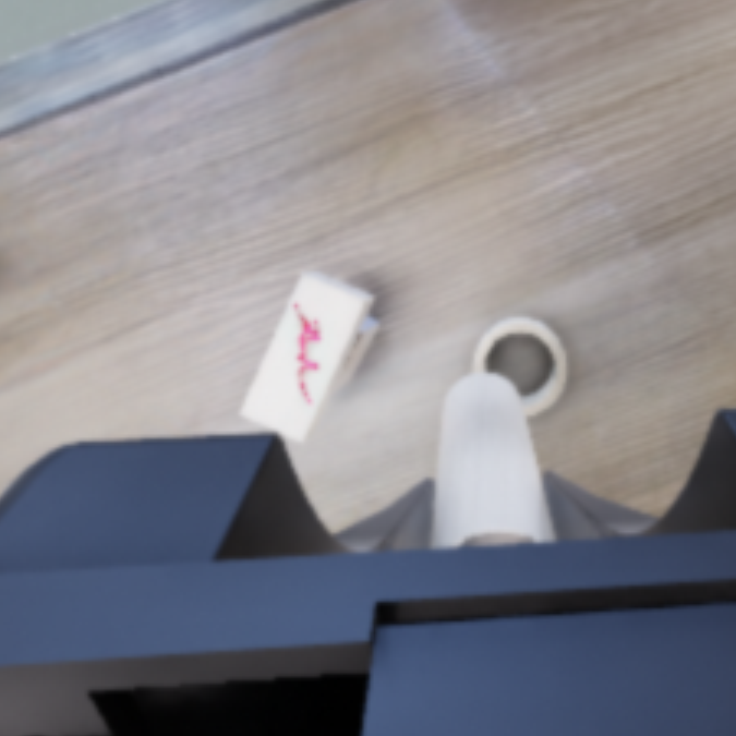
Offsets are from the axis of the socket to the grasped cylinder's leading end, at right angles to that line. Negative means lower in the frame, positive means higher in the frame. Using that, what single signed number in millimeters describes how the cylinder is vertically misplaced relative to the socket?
-7 mm
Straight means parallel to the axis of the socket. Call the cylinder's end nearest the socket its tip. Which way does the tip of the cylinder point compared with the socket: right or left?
Left
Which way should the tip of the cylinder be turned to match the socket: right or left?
Right
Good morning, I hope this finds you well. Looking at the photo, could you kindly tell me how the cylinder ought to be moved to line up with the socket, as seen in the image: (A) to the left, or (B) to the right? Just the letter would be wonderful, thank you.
B
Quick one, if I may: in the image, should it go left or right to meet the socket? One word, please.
right
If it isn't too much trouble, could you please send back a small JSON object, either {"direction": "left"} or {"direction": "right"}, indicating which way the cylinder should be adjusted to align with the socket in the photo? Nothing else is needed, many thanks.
{"direction": "right"}
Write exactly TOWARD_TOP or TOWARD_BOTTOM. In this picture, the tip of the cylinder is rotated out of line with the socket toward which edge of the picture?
TOWARD_TOP
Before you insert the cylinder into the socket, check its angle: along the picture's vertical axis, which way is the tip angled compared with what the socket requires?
Up
